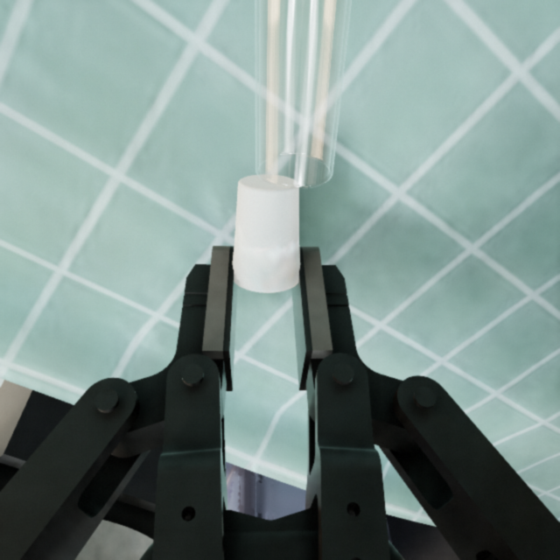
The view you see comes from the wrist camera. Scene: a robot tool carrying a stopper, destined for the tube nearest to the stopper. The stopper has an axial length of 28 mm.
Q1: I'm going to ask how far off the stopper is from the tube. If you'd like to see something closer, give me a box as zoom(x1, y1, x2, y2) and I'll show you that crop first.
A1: zoom(160, 130, 340, 310)
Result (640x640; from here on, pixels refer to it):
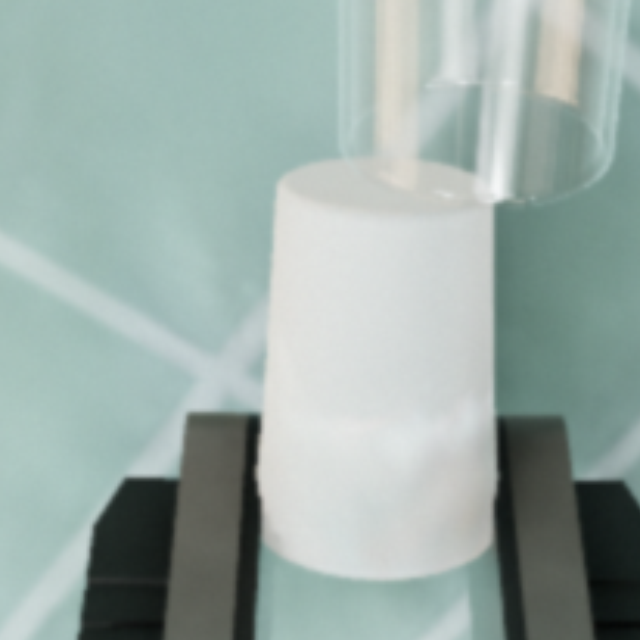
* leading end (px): (385,181)
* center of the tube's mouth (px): (475,144)
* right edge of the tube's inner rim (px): (601,149)
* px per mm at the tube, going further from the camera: 6.2
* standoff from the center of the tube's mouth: 3 mm
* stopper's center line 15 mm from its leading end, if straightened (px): (382,354)
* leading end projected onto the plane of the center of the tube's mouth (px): (385,142)
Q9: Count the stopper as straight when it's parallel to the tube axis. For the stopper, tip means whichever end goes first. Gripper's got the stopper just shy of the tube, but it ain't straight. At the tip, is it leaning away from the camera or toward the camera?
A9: Away
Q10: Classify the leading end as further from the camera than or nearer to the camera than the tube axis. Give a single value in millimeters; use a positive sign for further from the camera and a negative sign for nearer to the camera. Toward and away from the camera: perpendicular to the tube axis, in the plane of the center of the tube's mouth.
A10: 0
